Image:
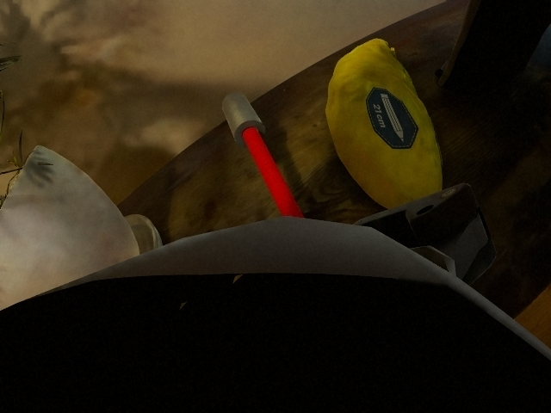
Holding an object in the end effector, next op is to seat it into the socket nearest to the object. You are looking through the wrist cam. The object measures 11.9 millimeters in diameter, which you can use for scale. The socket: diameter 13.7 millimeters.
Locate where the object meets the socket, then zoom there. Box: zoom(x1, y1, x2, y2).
zoom(200, 90, 300, 190)
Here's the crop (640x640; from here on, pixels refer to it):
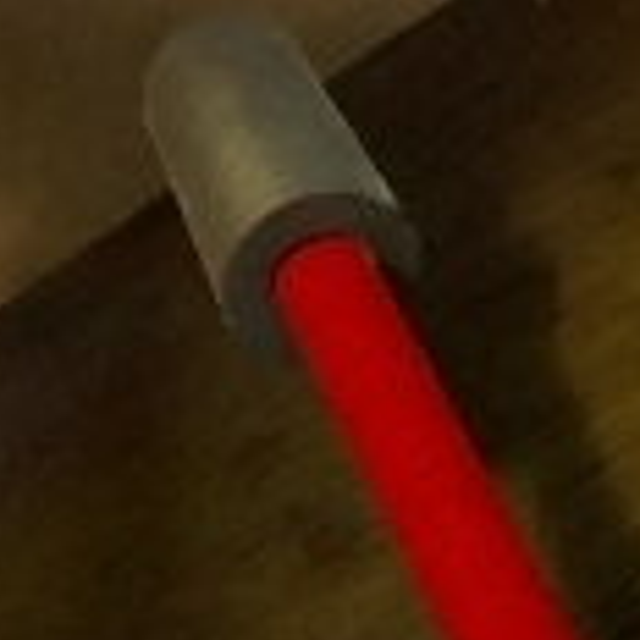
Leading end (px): (315, 262)
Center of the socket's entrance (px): (323, 282)
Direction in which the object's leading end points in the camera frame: [-0.42, -0.84, 0.34]
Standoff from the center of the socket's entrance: 2.4 mm
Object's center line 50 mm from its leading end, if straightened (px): (441, 511)
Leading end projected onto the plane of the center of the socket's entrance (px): (310, 253)
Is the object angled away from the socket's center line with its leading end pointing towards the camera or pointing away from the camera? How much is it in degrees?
Towards, 21°
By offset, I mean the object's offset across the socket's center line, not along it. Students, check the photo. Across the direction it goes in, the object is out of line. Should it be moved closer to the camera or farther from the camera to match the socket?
Farther
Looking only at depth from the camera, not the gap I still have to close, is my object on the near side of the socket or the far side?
It's on the near side.
